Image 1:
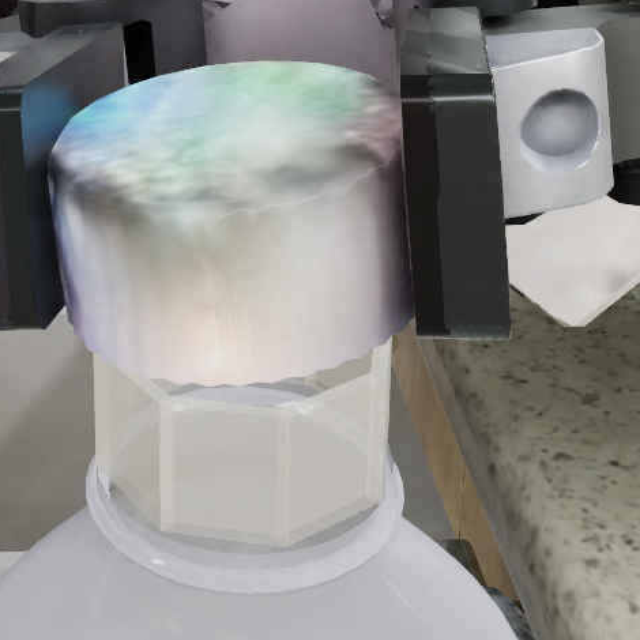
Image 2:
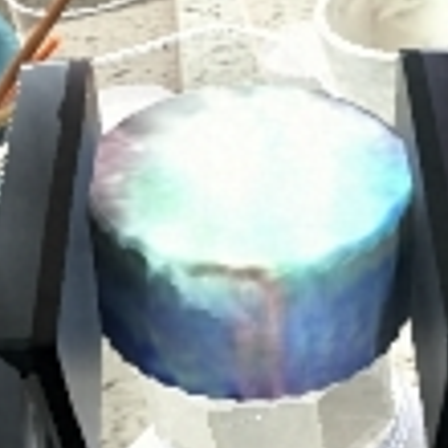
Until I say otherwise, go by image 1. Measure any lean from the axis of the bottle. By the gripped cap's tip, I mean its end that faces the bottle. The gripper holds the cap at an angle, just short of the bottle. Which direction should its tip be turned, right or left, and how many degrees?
Left, 7 degrees
